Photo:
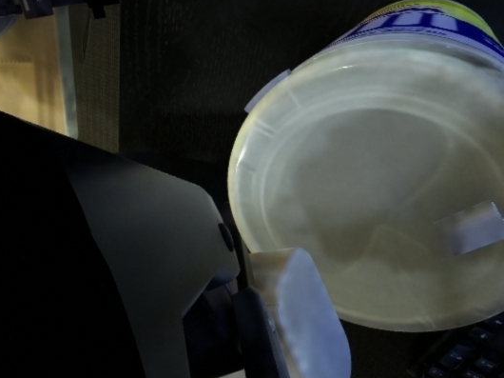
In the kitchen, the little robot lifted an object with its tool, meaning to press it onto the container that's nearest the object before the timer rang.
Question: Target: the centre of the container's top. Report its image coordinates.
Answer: [365, 213]
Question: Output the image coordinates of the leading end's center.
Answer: [265, 299]
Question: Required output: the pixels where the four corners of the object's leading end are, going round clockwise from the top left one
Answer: [190, 261], [309, 245], [351, 342], [231, 340]
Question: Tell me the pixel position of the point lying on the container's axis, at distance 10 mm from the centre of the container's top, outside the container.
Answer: [360, 228]
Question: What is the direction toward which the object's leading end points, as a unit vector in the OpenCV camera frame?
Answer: [0.47, -0.44, 0.77]
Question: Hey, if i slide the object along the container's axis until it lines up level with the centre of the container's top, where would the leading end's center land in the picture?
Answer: [298, 237]
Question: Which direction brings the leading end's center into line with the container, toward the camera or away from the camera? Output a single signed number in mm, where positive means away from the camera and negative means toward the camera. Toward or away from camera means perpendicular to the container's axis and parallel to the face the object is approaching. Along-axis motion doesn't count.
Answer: -20.9
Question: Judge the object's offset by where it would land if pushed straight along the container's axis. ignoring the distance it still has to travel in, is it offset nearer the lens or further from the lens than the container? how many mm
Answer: further from the lens, 20.9 mm
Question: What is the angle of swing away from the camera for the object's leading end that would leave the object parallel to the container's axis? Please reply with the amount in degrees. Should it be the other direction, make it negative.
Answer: -1
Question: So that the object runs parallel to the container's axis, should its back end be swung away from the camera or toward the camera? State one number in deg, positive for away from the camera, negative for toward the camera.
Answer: 1
